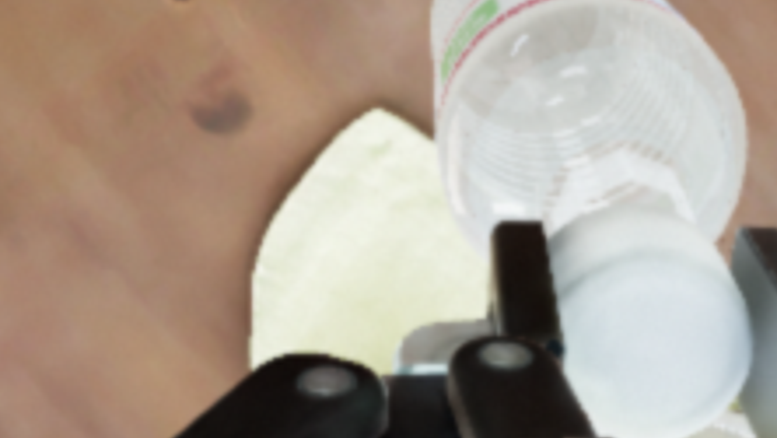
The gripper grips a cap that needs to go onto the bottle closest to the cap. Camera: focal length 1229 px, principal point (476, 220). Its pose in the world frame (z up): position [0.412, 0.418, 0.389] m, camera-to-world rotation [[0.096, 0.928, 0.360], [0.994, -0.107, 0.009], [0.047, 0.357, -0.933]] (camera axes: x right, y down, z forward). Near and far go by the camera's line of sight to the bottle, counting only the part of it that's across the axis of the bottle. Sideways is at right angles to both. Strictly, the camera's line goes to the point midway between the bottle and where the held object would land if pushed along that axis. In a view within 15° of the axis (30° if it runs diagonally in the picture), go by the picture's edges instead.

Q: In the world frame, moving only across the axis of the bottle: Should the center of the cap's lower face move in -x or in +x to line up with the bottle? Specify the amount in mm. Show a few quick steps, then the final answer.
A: Move right ≈ 4.5 mm, along [-0.30, 0.95, 0.00]
Move away from the camera ≈ 7.7 mm, along [0.95, 0.30, 0.00]
x: 4.5 × -0.3 + 7.7 × 0.95 = 6.0 mm
Answer: +x, 6.0 mm
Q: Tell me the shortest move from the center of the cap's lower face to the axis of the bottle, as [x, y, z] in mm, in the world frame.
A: [5.9, 6.6, 0.0]
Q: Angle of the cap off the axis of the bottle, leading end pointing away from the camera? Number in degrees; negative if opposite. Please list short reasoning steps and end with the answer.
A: Leading end at (624, 300)
10 mm back along its center line: (636, 331)
If it were straight, that would be at (636, 331)
The difference has a component of 0.0 px away from the camera
At about 6.6 px/mm, that's 0.0 / 6.6 = 0.0 mm
Its tail end leans asin(0.0 / 10) = 0° that way
Answer: 0
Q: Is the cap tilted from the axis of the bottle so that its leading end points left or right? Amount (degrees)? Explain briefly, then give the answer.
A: Leading end at (624, 300)
10 mm back along its center line: (636, 331)
If it were straight, that would be at (636, 331)
The difference has a component of 0.2 px left
At about 7.42 px/mm, that's 0.2 / 7.42 = 0.0 mm
Its tail end leans asin(0.0 / 10) = 0° that way
Answer: 0°
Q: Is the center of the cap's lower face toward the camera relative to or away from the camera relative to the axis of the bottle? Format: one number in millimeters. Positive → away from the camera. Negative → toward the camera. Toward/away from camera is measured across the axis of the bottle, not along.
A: -7.7
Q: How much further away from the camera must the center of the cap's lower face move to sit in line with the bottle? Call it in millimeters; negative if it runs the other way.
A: 7.7
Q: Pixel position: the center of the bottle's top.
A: (630, 239)
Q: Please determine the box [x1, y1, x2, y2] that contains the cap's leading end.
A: [520, 202, 728, 392]
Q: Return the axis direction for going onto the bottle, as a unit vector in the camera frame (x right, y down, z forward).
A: [-0.05, -0.36, 0.93]
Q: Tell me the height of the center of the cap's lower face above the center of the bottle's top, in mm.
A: 36.5 mm
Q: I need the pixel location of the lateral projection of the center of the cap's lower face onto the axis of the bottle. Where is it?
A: (672, 332)
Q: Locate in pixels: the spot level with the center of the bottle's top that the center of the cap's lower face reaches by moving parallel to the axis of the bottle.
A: (590, 211)
